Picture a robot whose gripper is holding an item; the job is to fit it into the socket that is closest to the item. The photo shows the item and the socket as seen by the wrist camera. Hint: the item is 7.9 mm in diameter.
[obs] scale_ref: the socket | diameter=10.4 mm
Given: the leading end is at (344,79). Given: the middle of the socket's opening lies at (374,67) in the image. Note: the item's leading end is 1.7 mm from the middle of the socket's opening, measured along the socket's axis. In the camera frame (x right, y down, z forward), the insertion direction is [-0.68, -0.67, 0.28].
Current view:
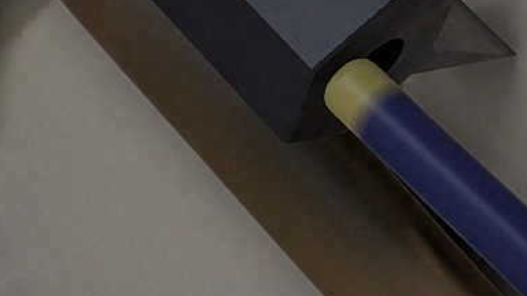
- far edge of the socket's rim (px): (382,76)
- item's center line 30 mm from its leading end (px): (515,241)
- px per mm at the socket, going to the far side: 2.4
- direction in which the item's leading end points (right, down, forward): [-0.70, -0.62, 0.37]
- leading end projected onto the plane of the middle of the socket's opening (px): (335,70)

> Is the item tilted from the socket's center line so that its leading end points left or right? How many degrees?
left, 3 degrees

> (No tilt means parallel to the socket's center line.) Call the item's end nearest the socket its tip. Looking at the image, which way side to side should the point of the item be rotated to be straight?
Right

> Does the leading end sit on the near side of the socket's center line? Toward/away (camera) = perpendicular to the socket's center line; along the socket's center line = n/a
yes

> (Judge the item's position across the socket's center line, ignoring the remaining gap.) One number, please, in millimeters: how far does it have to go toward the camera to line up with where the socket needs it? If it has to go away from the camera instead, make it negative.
-9.7 mm

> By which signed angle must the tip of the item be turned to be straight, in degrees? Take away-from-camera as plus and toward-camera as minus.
-5°

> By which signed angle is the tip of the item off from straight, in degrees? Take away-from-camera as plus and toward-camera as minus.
+5°

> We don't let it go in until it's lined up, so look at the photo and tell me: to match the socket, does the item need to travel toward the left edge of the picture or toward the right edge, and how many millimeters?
Toward the right edge, 3.9 mm

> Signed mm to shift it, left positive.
-3.9 mm
